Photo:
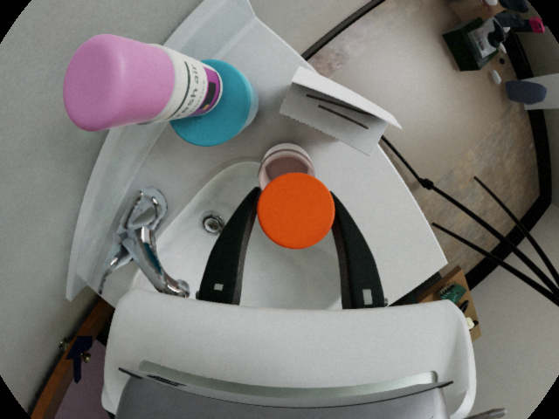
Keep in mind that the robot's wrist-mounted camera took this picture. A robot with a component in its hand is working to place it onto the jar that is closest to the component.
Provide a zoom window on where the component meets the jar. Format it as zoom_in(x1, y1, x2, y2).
zoom_in(210, 120, 360, 270)
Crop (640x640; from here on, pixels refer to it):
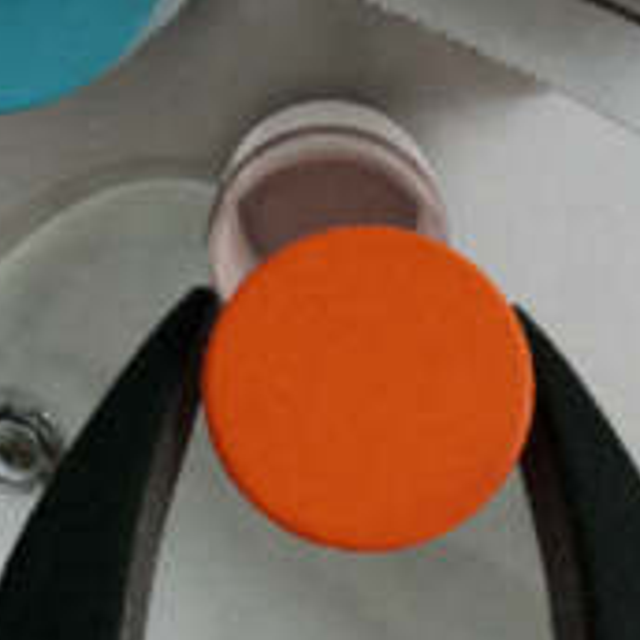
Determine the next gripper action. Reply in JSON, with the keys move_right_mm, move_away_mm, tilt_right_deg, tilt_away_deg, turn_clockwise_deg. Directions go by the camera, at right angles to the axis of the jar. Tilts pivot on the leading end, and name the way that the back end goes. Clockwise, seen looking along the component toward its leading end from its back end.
{"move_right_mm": -6.6, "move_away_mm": -13.8, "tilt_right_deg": -1, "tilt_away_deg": 38, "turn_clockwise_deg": 0}
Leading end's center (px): (365, 401)
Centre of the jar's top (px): (327, 267)
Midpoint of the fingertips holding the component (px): (366, 333)
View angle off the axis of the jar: 19 degrees
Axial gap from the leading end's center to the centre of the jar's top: 35 mm
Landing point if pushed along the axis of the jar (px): (360, 327)
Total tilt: 38 degrees
